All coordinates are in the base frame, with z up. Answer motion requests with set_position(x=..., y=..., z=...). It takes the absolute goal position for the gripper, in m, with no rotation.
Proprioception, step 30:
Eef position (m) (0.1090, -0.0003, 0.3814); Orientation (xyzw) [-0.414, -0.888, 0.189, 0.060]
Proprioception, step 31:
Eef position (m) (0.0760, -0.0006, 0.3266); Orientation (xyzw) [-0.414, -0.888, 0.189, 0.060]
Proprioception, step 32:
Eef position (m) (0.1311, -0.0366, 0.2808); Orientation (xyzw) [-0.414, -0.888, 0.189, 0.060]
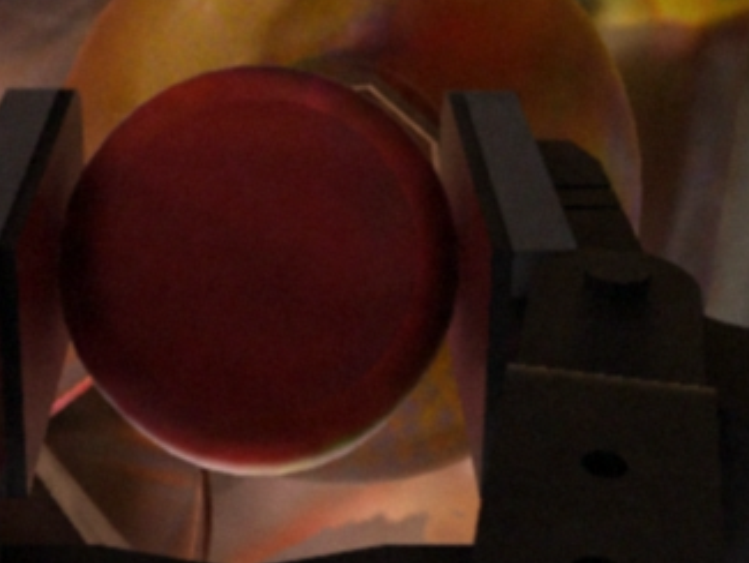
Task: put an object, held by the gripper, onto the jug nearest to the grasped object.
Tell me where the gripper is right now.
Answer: (0.1311, -0.0366, 0.2808)

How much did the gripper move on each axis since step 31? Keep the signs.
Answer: (0.0551, -0.0360, -0.0458)

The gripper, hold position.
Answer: set_position(x=0.1311, y=-0.0366, z=0.2808)
